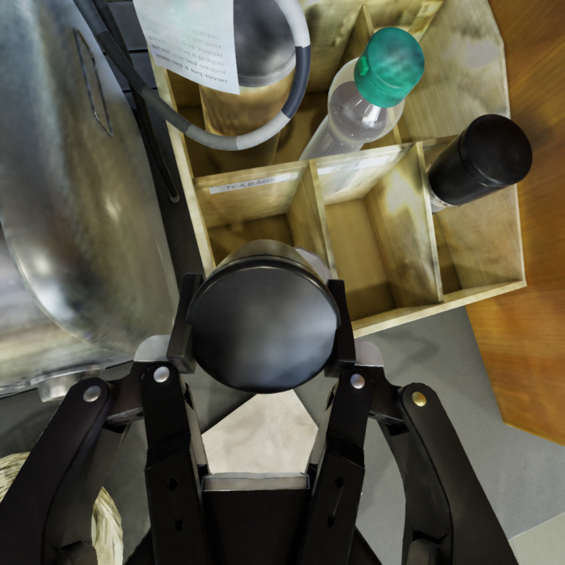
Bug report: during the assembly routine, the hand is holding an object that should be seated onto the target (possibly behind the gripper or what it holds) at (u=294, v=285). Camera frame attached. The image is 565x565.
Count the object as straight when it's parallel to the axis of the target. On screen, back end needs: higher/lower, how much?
Higher, 30°
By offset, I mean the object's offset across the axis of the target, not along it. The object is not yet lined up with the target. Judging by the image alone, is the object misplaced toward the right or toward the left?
Toward the left
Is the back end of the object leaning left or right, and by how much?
Left, 5°
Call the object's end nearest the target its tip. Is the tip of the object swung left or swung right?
It's swung right.
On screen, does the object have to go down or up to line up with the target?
Up
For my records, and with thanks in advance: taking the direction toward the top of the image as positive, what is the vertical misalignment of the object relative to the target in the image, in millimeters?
-1.1 mm
